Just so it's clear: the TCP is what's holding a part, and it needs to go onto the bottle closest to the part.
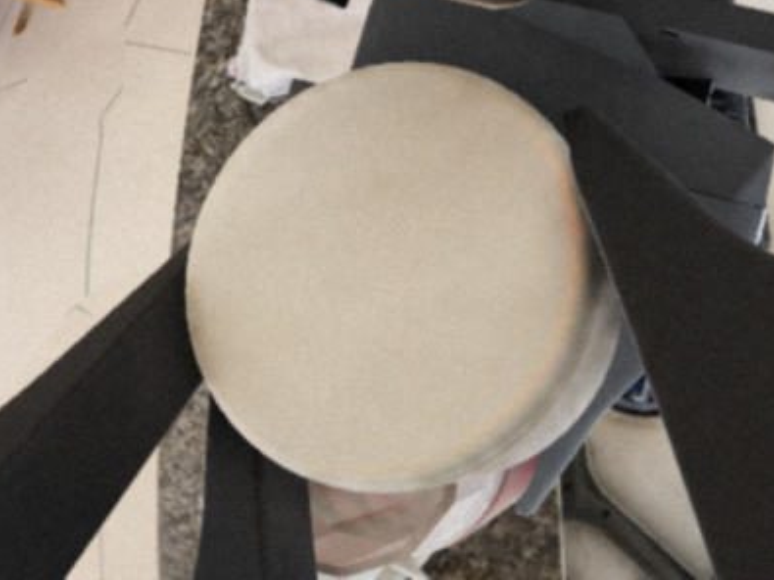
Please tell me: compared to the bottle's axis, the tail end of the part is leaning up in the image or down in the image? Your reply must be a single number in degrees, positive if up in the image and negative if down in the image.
+1
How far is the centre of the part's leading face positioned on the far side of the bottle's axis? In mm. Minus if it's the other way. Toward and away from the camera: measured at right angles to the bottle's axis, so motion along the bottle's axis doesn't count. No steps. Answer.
-13.6
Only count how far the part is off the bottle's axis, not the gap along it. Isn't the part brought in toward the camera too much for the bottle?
Yes
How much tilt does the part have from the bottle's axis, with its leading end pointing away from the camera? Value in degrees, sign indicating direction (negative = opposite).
-4
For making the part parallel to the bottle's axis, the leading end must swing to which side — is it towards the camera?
no
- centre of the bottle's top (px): [323, 444]
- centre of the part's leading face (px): [444, 305]
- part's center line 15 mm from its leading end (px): [394, 278]
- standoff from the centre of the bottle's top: 4.3 mm
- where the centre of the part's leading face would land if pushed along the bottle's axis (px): [453, 310]
